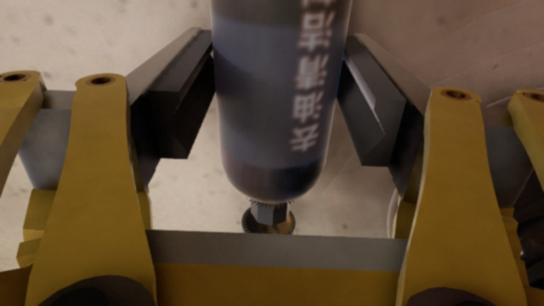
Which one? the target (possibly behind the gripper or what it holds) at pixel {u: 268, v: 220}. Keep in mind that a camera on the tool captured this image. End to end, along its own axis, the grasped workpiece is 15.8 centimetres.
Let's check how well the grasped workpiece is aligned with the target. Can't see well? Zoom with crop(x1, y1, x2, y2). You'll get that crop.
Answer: crop(150, 110, 340, 300)
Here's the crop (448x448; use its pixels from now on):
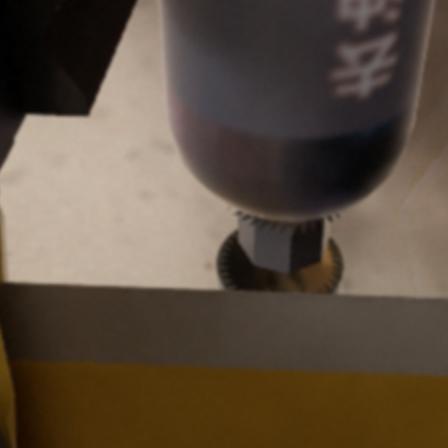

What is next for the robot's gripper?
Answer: It's lined up and straight, so push it straight in.

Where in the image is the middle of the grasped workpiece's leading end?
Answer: [284, 239]

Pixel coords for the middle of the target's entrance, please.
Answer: [280, 261]

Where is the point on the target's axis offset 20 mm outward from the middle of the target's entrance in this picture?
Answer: [283, 198]

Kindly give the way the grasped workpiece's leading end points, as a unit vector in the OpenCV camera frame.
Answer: [-0.04, 0.82, 0.58]

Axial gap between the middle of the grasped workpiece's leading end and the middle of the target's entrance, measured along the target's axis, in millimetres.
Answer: 7 mm

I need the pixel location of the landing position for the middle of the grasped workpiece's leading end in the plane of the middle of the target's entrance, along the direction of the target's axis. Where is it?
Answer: [283, 261]
